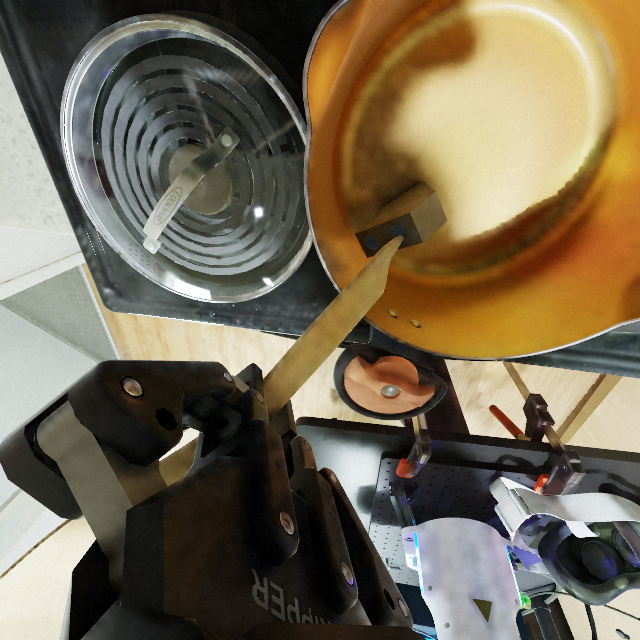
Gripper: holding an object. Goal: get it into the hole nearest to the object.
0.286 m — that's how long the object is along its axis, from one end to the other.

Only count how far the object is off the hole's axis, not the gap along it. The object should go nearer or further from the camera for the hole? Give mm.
Further, 4.3 mm.
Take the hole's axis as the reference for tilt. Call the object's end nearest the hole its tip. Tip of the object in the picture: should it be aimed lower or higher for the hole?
lower
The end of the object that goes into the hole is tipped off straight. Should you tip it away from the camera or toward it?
away
